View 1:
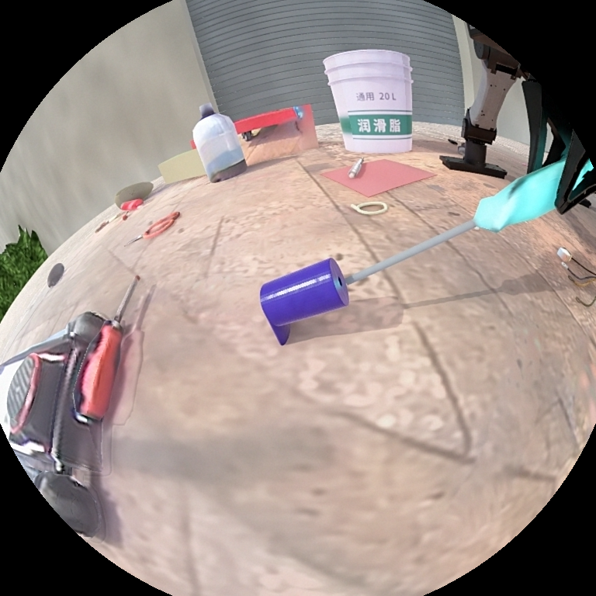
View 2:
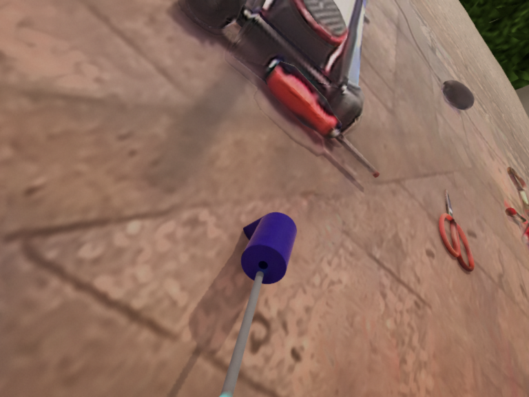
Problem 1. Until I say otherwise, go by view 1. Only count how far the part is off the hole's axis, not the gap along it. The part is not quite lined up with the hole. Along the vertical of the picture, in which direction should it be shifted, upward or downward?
Upward

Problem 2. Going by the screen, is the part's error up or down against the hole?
The error is down on the screen.

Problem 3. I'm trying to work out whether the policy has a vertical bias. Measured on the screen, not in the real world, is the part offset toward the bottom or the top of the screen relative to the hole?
Bottom

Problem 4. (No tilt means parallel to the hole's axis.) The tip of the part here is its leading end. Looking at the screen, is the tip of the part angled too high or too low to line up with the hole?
Too low

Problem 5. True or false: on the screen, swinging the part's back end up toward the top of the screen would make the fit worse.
True

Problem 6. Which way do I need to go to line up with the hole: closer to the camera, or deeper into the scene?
Closer to the camera.

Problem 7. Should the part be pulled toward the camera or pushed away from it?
pulled

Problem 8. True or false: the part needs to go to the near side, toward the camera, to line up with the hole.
True

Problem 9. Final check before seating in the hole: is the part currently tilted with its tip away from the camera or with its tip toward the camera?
It is tilted with its tip 5° away from the camera.

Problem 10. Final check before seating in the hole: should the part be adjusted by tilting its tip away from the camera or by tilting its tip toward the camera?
It should be adjusted by tilting its tip 5° toward the camera.

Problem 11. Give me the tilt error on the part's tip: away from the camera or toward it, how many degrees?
Away from the camera, 5°
